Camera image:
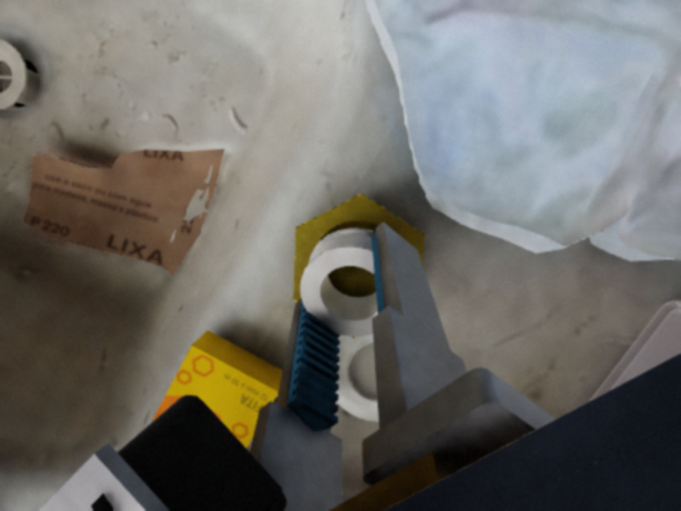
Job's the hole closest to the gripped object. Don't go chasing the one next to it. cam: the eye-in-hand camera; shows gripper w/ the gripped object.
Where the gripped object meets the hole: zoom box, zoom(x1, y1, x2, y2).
zoom(240, 200, 420, 380)
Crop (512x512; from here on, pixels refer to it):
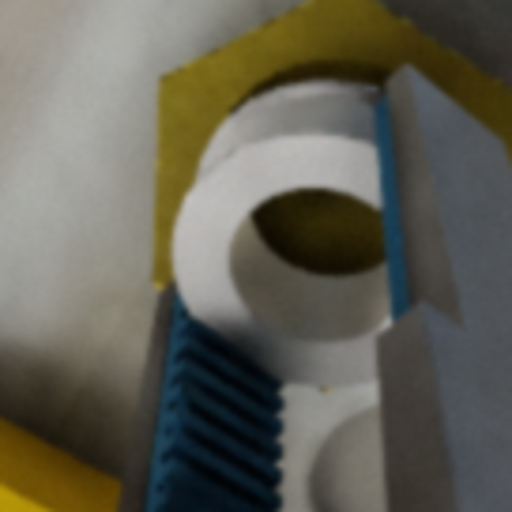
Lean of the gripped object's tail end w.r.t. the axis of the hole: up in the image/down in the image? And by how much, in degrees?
19° down
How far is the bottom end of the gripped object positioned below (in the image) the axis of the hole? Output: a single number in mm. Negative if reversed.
0
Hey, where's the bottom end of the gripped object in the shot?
(330, 205)
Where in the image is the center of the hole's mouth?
(335, 192)
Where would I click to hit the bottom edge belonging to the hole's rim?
(334, 321)
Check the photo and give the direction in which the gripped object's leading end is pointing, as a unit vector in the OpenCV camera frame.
[0.13, -0.45, 0.88]
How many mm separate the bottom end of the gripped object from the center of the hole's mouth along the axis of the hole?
Unclear when looking along the axis: about 0 to 18 mm. A side view would settle it.
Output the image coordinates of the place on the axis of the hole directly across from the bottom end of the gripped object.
(335, 204)
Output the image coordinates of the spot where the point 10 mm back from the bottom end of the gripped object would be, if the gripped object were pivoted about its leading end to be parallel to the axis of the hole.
(330, 219)
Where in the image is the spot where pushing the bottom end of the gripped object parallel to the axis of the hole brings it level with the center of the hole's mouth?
(331, 193)
